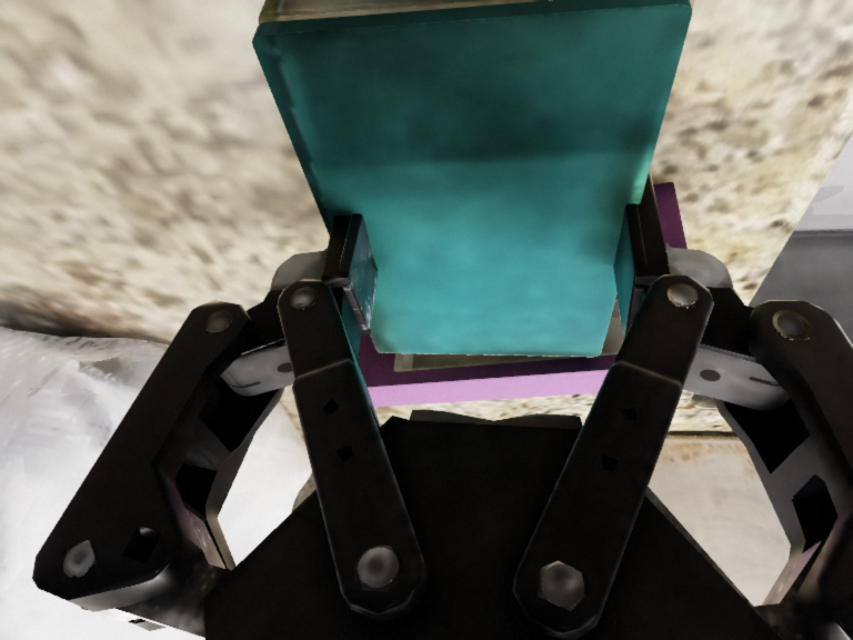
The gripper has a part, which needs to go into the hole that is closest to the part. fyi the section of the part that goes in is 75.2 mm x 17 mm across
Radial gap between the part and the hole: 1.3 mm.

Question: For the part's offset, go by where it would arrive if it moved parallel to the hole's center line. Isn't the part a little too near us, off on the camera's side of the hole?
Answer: Yes
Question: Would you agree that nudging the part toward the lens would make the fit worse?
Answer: Yes
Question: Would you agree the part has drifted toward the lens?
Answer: Yes
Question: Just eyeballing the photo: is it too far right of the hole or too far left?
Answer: It's too far left.
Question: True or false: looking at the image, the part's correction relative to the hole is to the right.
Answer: True
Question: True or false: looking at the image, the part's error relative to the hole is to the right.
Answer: False
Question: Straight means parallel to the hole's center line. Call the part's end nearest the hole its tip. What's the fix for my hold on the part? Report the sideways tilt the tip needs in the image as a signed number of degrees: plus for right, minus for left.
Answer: 10°
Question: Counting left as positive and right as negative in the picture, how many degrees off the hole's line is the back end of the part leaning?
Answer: -10°
